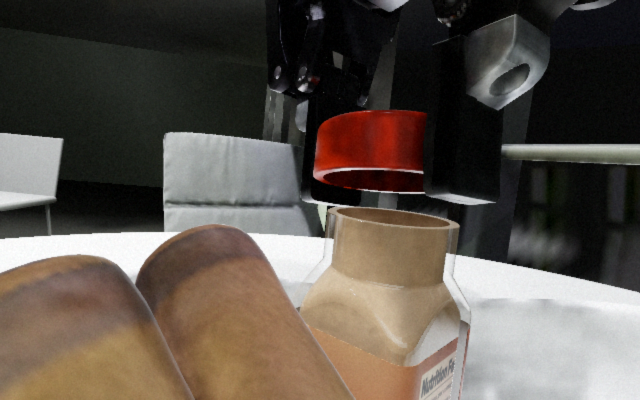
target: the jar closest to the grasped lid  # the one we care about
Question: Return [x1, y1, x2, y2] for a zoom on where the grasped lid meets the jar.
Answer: [260, 50, 530, 320]
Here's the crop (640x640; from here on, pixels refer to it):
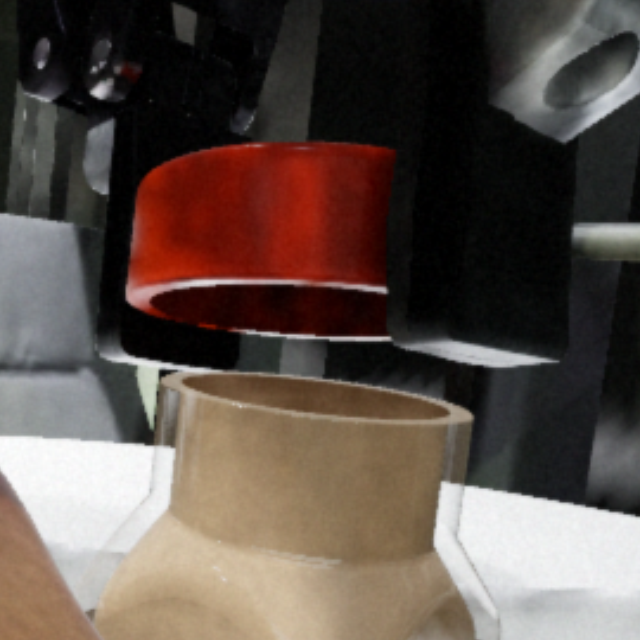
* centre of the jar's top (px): (312, 393)
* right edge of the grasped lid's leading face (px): (488, 325)
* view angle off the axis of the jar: 83°
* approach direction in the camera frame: [-0.09, 0.99, 0.11]
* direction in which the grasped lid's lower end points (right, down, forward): [-0.09, 0.99, -0.11]
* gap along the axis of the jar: 9.6 mm
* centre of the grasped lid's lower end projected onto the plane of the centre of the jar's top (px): (293, 389)
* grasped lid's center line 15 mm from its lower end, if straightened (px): (315, 193)

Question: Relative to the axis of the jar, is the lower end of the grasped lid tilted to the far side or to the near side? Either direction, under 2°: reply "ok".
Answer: near side

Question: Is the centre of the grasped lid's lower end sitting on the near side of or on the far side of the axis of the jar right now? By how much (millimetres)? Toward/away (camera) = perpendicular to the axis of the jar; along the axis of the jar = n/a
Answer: Hard to tell from this view: somewhere between 6.0 mm to the near side and 4.0 mm to the far side. I'd look again from closer, or from another side.
